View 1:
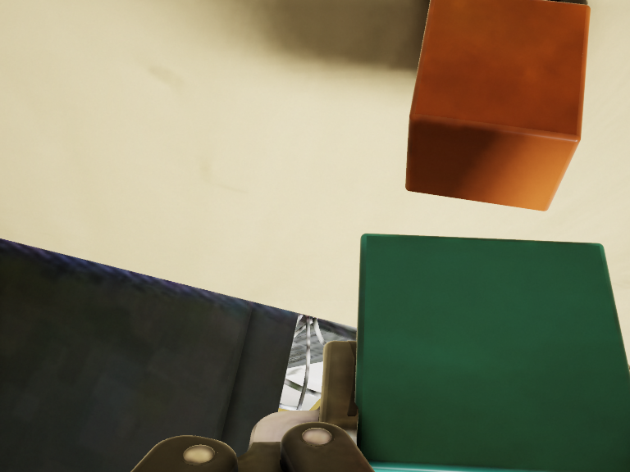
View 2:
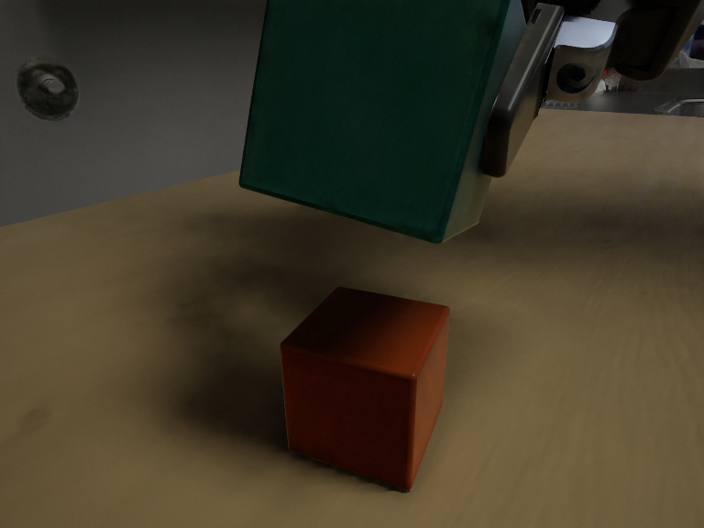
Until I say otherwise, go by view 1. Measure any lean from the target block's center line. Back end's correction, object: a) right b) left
b
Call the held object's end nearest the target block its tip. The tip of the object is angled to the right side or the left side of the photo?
It is angled to the left side.
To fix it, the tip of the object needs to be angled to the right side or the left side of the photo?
It needs to be angled to the right side.
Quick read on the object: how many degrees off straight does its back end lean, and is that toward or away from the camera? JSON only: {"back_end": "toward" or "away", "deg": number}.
{"back_end": "toward", "deg": 13}
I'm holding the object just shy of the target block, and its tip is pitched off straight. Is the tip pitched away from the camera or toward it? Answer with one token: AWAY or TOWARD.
AWAY
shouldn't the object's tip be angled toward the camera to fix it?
yes
